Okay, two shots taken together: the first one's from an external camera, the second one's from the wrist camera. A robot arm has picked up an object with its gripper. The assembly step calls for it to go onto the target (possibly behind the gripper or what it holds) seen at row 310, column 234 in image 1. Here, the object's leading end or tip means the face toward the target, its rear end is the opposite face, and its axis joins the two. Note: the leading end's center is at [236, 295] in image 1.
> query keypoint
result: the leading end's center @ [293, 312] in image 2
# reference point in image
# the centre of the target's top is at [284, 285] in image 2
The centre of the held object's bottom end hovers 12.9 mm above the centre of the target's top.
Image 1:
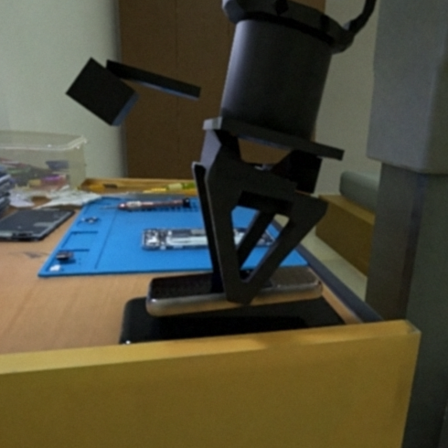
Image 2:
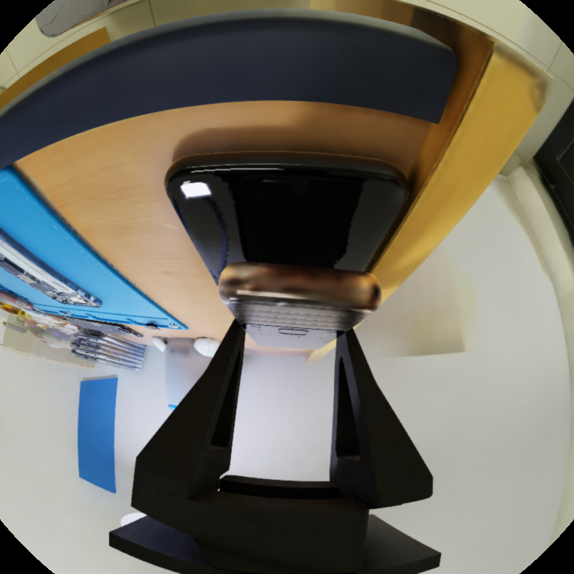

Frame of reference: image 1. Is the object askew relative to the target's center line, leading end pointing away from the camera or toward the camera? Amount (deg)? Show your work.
Leading end at [236, 295]
10 mm back along its center line: [235, 281]
If it were straight, that would be at [236, 281]
The difference has a component of 0.2 px away from the camera
At about 0.57 px/mm, that's 0.2 / 0.57 = 0.4 mm
Its rear end leans asin(0.4 / 10) = 2° that way, so its leading end points toward the camera
Answer: toward, 2 deg

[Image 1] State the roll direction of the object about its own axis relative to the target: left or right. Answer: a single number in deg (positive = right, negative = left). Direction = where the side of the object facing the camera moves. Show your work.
Across its leading end, its midline runs from [150, 304] to [313, 287]
Matched to the target, that would run from [150, 305] to [313, 286]
So it's rolled about 1° left
Answer: -1

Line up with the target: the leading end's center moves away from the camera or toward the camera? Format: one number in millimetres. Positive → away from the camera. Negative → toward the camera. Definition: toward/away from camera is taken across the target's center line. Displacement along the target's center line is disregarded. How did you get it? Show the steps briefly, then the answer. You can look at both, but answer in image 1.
Image 1: leading end at [236, 295], target at [234, 310]
Image 2: leading end at [293, 312], target at [284, 285]
Let g be the gap along the axis, d the offset away from image 1's camera, and s the offset to the right in image 1
s ≈ 0.9 mm
In image 1 it looks 9.7 mm out along the axis: 0.9 g + 0.43 d = 9.7
In image 2 it looks 4.5 mm across the axis (right is positive): -0.99 d + 0.16 s = 4.5
Solving: g = 12.9 mm, d = -4.4 mm
Answer: 4.4

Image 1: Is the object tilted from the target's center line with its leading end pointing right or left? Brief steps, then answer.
Leading end at [236, 295]
10 mm back along its center line: [235, 281]
If it were straight, that would be at [236, 281]
The difference has a component of 1.0 px left
At about 1.55 px/mm, that's 1.0 / 1.55 = 0.6 mm
Its rear end leans asin(0.6 / 10) = 3° that way, so its leading end points right
Answer: right
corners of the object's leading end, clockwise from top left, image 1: [151, 292], [305, 277], [324, 298], [149, 318]
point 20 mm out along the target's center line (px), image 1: [235, 283]
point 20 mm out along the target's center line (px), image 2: [282, 327]
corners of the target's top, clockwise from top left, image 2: [152, 174], [420, 182], [330, 324], [237, 321]
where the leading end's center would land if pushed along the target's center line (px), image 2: [293, 286]
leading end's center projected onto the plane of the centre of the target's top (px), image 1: [236, 313]

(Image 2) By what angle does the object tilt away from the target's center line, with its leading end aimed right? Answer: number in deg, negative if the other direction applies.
2
